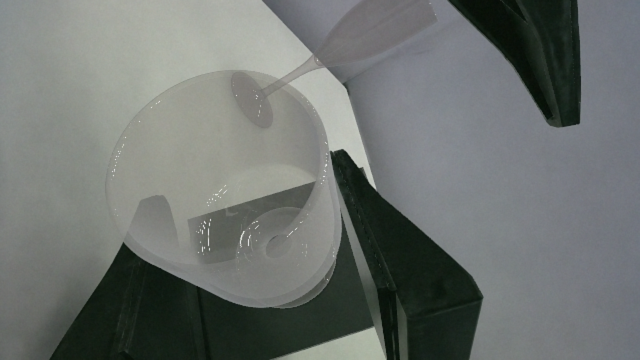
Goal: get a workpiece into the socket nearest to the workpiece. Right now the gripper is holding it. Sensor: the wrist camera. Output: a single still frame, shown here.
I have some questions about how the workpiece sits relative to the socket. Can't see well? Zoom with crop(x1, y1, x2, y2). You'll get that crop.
crop(200, 120, 440, 360)
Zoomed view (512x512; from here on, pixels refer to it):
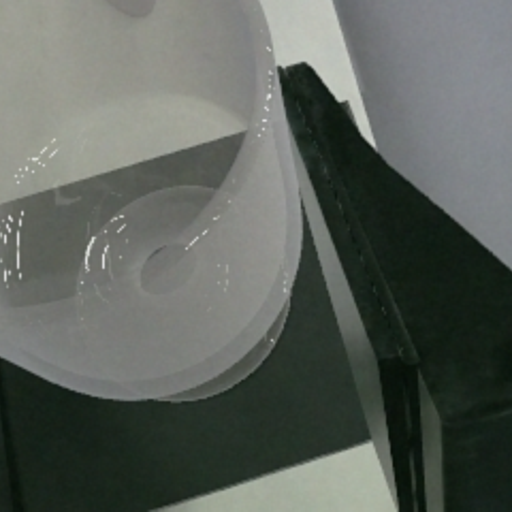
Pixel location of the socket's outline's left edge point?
[83, 293]
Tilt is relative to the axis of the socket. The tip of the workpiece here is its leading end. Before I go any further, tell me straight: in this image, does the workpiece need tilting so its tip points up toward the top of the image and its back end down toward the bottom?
Yes
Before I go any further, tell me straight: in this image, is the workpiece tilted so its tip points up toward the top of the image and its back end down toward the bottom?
No
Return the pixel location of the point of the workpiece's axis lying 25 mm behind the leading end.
[163, 263]
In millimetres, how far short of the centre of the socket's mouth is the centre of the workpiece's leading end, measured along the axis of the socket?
Hard to tell when looking along the axis: roughly 6 to 32 mm. A side view would settle it.
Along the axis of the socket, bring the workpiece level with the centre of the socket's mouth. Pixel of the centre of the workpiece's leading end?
[192, 303]
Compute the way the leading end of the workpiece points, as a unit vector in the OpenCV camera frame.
[0.11, 0.43, 0.90]
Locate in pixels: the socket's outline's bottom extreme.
[182, 400]
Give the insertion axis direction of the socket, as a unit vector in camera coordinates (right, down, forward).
[0.06, 0.39, 0.92]
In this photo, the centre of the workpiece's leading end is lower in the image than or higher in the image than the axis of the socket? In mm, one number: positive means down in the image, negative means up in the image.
+3.0
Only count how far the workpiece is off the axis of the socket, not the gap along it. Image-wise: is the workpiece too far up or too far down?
Too far down
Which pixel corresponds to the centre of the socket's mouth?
[185, 292]
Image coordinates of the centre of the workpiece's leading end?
[184, 290]
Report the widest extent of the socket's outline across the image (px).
210
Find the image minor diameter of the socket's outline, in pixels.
200
